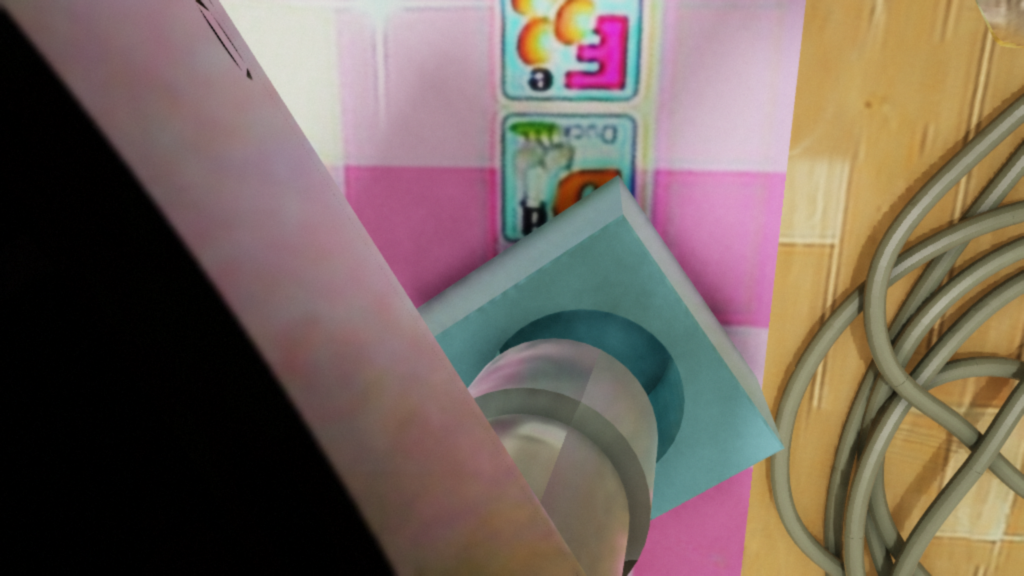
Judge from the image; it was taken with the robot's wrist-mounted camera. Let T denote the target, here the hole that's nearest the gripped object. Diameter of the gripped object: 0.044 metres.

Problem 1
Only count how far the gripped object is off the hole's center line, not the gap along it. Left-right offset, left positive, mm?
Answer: 5.5 mm
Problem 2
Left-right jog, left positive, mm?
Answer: -5.5 mm
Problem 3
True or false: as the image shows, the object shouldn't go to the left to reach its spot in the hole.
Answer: True
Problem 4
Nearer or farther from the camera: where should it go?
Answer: nearer
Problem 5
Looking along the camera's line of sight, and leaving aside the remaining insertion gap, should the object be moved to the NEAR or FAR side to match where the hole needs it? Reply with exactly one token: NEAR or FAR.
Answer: NEAR
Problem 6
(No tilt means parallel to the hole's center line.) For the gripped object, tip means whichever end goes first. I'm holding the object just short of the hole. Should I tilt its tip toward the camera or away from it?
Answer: Toward the camera.
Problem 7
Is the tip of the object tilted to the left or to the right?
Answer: The tip is tilted to the right.
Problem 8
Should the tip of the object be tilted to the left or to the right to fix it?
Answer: The tip should be tilted to the left.
